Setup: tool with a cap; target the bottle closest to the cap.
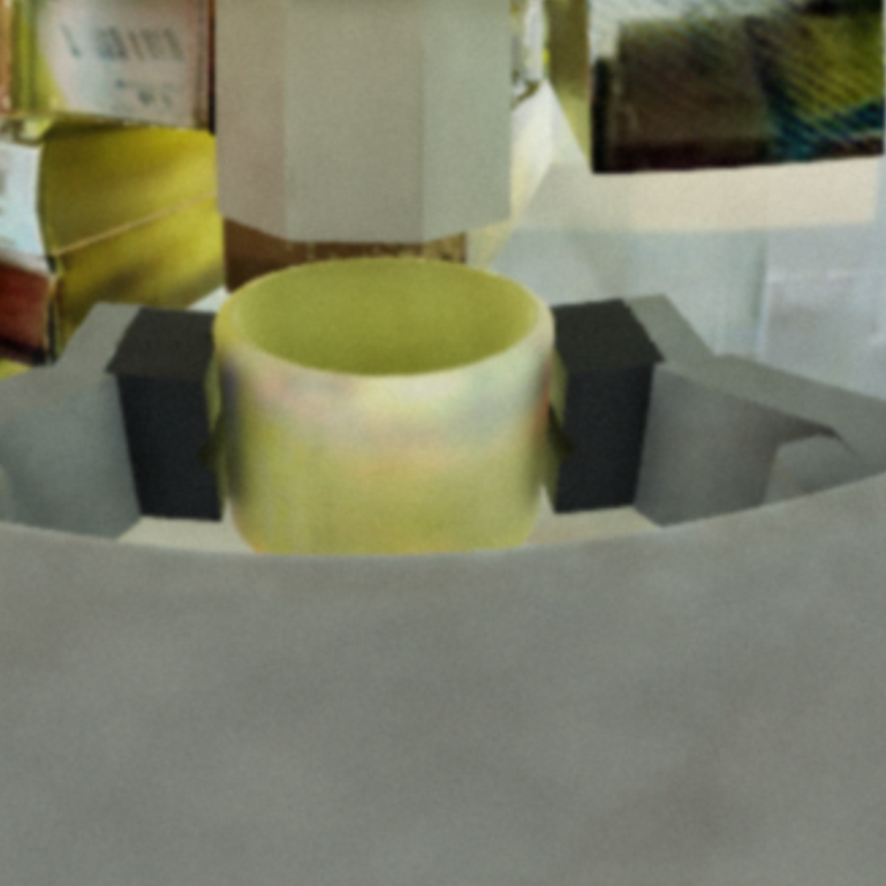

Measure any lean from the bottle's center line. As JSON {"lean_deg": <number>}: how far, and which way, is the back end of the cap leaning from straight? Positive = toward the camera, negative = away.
{"lean_deg": -3}

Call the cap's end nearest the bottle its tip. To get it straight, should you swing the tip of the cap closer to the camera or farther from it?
farther

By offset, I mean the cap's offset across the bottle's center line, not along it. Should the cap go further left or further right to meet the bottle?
left

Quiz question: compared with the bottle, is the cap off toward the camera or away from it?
Away from it

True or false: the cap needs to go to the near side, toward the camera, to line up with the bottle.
True
